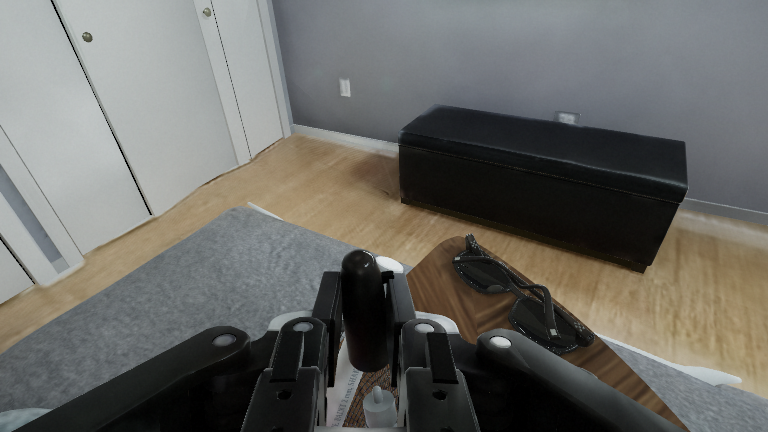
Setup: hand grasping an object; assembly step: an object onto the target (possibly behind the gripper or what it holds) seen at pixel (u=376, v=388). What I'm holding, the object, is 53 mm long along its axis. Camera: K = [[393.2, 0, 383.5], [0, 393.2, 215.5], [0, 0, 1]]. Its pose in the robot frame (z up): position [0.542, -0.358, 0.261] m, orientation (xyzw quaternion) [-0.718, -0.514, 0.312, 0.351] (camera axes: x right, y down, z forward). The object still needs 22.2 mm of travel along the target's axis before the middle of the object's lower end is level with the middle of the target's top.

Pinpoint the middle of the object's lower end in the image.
(370, 353)

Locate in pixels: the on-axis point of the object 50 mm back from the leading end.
(358, 261)

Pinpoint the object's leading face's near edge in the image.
(373, 372)

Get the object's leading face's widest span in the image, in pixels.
45 px

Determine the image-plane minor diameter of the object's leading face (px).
37 px

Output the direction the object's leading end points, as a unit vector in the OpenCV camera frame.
[0.06, 0.83, 0.55]

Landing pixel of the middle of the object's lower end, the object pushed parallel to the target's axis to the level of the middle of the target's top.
(375, 384)

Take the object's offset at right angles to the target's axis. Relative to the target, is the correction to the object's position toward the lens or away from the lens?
Toward the lens

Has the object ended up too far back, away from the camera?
Yes

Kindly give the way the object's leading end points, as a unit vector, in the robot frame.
[0.00, -0.02, -1.00]

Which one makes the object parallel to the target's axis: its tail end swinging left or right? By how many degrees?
left, 1°

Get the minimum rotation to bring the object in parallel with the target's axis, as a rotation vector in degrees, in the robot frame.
[1, 0, 0]

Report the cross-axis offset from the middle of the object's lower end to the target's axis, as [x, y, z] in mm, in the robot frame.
[2.0, -0.3, 0.0]

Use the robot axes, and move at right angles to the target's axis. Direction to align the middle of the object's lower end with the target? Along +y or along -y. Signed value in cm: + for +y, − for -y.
-0.03
